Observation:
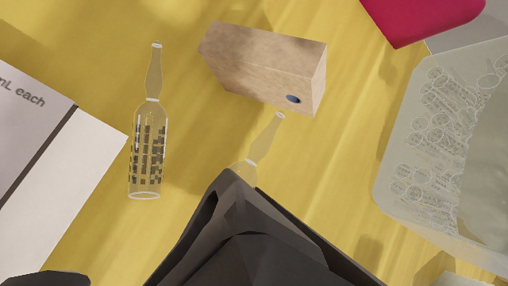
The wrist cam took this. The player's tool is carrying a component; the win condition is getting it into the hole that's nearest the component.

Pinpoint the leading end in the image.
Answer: (283, 110)
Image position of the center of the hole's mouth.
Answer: (293, 99)
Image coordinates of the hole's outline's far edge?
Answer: (292, 101)
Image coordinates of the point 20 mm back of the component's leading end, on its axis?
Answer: (263, 142)
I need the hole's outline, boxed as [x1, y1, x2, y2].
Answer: [287, 95, 300, 102]
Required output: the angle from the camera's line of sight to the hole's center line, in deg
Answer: 67°
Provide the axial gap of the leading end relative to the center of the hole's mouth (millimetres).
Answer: 8.2 mm
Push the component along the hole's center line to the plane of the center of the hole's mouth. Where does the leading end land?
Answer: (289, 96)
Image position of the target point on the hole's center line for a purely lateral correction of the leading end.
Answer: (287, 112)
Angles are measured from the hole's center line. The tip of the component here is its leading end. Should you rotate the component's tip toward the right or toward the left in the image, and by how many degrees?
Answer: Toward the left, 8°
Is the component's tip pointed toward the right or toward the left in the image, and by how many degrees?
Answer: Toward the right, 8°
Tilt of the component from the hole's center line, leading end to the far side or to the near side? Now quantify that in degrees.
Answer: Far side, 2°
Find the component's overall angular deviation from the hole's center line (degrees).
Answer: 8°
